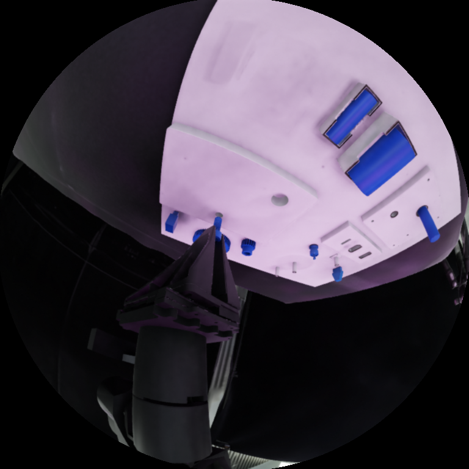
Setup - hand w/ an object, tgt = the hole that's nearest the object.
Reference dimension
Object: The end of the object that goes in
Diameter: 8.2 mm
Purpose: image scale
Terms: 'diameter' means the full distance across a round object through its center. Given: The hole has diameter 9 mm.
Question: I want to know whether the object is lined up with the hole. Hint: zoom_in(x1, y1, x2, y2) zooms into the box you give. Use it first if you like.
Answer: zoom_in(150, 160, 250, 260)
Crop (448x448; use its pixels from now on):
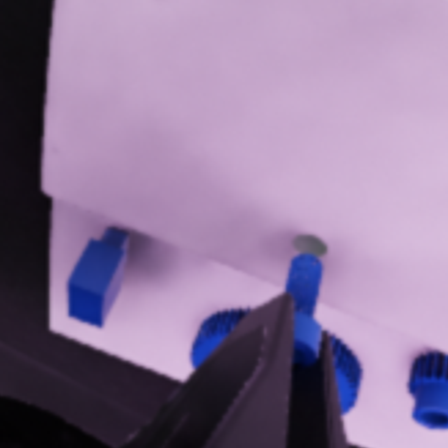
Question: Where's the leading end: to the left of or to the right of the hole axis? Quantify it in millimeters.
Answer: Right, 0.9 mm
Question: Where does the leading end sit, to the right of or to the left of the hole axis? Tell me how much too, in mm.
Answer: Right, 0.9 mm
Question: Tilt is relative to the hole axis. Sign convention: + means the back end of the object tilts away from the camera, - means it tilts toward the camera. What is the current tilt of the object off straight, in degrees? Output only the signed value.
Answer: -6
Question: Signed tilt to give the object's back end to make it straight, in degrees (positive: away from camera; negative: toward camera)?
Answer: +6°
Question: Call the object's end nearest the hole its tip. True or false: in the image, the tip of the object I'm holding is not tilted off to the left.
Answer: False
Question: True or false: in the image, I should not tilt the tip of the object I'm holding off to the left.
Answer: True
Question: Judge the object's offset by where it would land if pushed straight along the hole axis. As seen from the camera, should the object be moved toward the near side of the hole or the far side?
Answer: far
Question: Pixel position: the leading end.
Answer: [307, 265]
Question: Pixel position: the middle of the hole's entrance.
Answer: [309, 246]
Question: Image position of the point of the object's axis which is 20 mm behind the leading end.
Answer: [295, 327]
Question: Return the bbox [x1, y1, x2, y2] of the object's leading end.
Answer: [290, 253, 323, 276]
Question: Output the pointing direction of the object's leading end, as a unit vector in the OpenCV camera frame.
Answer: [0.08, -0.79, 0.61]
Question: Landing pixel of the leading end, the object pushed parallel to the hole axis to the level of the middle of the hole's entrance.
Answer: [314, 240]
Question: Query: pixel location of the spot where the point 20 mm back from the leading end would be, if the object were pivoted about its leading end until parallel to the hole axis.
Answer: [286, 330]
